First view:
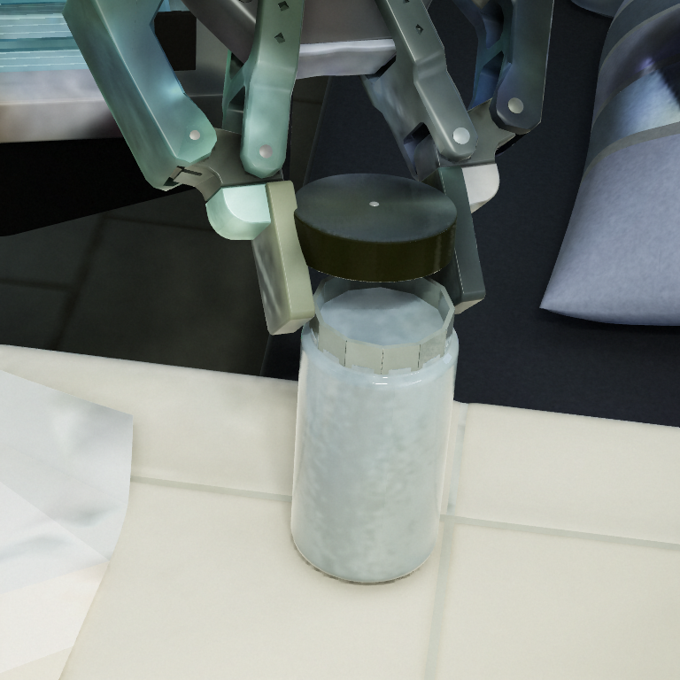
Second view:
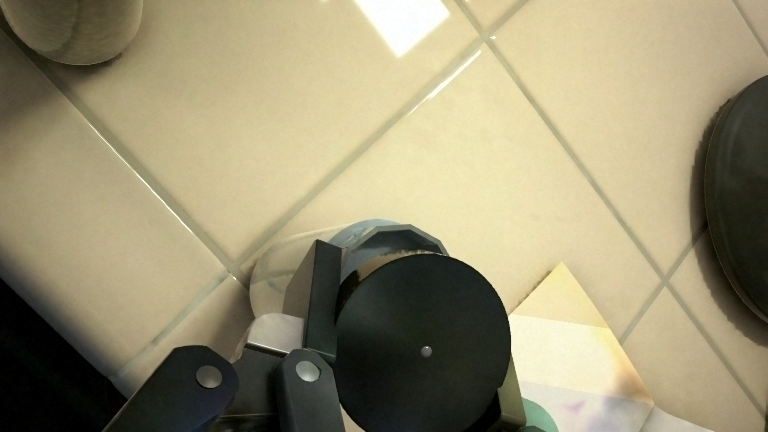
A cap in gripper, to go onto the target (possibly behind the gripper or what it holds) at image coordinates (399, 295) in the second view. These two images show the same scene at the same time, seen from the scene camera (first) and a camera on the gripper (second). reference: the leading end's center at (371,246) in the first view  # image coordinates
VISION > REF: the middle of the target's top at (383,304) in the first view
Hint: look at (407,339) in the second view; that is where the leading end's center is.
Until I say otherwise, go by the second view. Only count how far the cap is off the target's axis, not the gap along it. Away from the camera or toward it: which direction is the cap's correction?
Away from the camera.

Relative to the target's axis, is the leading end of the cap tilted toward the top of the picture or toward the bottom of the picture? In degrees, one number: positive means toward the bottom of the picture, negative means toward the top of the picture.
-8.7

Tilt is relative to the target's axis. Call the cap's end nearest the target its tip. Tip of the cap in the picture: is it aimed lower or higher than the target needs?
higher

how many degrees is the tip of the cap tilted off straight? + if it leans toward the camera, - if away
-5.2°

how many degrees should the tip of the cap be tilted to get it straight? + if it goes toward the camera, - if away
+5.2°

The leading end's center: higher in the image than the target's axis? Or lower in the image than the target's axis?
Lower

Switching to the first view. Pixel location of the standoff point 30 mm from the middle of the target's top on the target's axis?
(391,211)

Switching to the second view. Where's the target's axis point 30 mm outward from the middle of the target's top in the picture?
(458,298)

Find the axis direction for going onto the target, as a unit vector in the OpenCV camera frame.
[-0.41, 0.09, 0.91]

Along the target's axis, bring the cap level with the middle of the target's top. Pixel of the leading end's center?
(387,335)

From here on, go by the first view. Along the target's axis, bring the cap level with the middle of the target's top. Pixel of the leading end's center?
(368,281)

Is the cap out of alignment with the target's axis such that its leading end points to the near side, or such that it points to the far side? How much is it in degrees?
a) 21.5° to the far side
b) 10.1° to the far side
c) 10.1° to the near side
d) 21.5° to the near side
c
